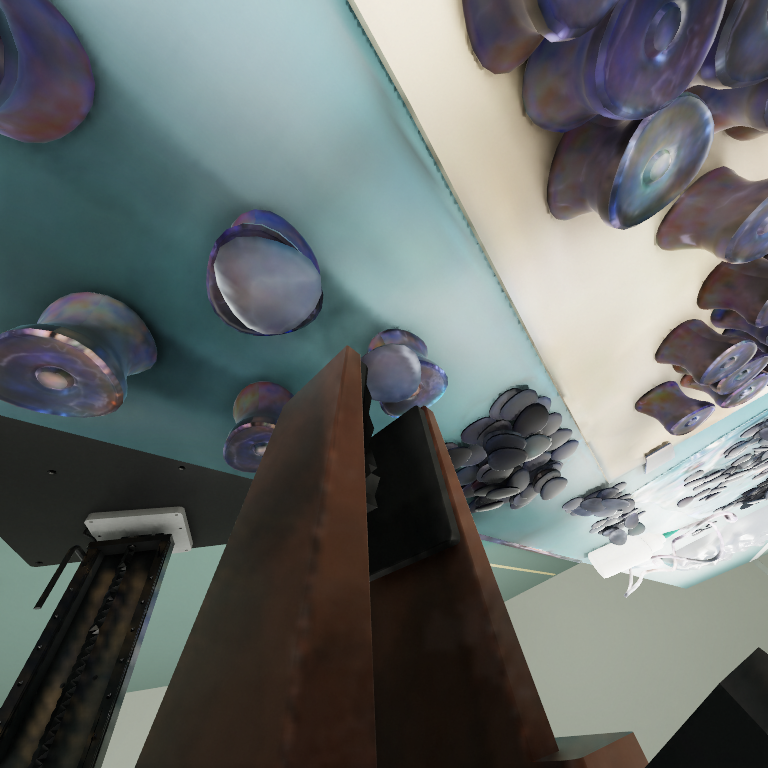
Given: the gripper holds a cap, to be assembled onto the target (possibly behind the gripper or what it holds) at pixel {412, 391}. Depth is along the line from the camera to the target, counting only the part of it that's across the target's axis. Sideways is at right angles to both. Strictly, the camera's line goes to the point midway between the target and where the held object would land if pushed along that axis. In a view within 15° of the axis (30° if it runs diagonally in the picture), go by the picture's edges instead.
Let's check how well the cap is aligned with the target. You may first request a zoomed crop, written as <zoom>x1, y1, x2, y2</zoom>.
<zoom>260, 220, 490, 450</zoom>
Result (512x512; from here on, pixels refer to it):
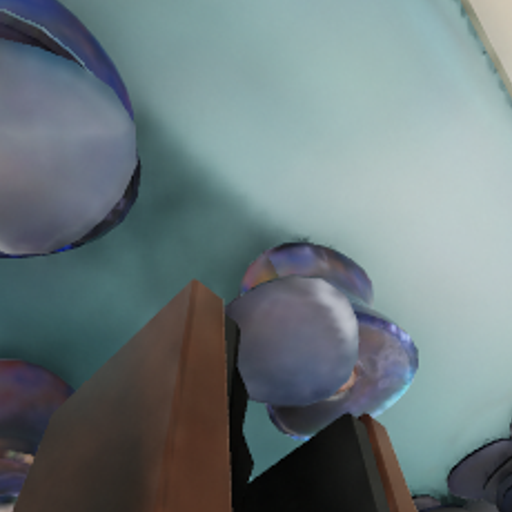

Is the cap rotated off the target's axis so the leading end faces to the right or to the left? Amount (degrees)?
9° right

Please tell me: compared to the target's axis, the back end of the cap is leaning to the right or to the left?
Left

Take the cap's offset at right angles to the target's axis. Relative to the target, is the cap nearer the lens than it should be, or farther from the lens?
Nearer

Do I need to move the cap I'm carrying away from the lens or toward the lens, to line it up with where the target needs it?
I need to move it away from the lens.

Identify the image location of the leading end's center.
[282, 343]

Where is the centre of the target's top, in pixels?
[339, 381]

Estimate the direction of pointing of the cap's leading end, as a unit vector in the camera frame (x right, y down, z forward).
[-0.08, -0.64, 0.77]

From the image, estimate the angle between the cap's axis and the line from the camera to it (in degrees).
38

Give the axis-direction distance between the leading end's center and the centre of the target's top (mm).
2.5

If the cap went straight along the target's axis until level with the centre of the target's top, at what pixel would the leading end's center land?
[277, 332]
